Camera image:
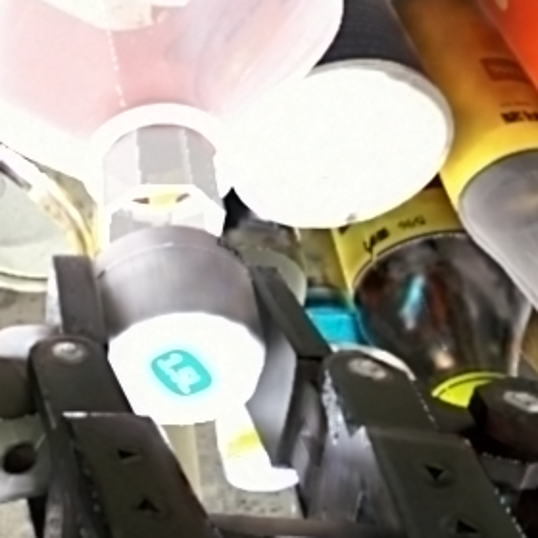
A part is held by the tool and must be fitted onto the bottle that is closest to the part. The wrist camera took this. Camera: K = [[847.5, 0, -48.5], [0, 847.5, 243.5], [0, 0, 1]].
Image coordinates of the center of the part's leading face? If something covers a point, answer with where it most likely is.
(165, 286)
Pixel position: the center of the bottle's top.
(160, 229)
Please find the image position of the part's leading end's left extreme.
(84, 296)
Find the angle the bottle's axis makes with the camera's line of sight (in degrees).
45°
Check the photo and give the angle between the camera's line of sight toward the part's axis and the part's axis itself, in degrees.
44°
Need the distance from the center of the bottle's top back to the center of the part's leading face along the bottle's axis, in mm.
14.0 mm
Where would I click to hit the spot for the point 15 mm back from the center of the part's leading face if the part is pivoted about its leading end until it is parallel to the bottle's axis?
(172, 348)
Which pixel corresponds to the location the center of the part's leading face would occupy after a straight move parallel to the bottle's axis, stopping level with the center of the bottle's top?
(160, 235)
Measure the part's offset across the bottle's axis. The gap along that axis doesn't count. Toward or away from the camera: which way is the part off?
Away from the camera
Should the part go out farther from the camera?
No
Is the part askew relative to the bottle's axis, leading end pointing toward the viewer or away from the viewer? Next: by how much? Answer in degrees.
Away, 5°
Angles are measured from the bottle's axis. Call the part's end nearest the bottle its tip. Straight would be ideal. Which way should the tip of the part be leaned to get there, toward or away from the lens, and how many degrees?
Toward the lens, 5°
